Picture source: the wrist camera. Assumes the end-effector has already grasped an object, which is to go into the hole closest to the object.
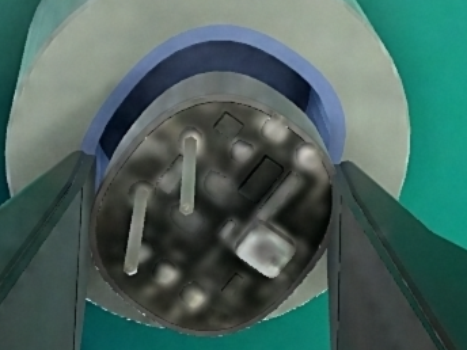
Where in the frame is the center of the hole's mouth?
[212, 154]

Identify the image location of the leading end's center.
[214, 176]

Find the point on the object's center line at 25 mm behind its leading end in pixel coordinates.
[214, 290]

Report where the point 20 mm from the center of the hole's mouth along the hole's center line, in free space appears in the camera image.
[228, 248]

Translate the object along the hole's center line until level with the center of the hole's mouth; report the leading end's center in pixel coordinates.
[211, 159]

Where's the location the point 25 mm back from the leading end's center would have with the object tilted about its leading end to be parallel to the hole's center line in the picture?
[237, 309]

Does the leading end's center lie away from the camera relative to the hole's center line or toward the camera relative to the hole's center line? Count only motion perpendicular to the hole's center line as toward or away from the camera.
Away

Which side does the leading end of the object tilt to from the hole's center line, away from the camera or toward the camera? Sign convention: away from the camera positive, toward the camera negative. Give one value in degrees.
5

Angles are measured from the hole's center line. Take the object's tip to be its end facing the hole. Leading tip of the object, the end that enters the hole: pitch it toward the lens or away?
Toward the lens

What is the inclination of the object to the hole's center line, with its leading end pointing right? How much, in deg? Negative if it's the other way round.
4

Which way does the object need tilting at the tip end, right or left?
Left
